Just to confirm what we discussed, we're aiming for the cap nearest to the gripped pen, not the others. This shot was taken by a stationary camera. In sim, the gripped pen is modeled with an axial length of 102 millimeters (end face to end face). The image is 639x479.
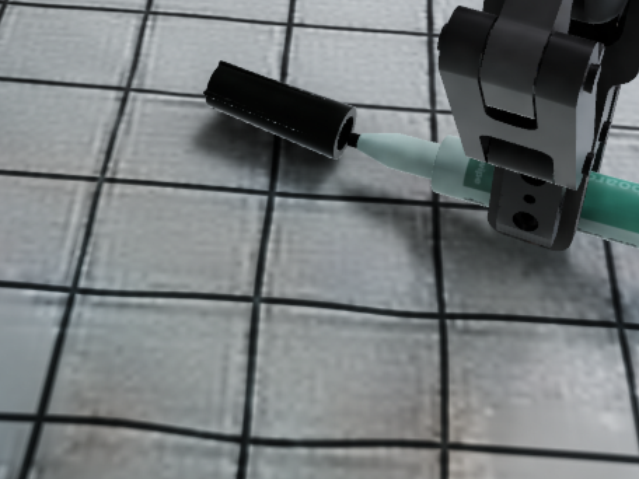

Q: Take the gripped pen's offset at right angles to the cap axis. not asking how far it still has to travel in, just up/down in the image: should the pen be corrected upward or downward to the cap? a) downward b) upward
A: b
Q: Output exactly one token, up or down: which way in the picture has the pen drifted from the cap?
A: down
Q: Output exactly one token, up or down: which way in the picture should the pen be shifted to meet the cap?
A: up
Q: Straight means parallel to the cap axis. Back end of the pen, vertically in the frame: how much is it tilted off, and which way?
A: 6°, up
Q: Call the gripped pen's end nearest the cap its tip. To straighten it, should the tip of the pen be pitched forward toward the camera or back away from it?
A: The tip should be pitched forward toward the camera.
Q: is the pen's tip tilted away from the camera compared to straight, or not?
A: yes
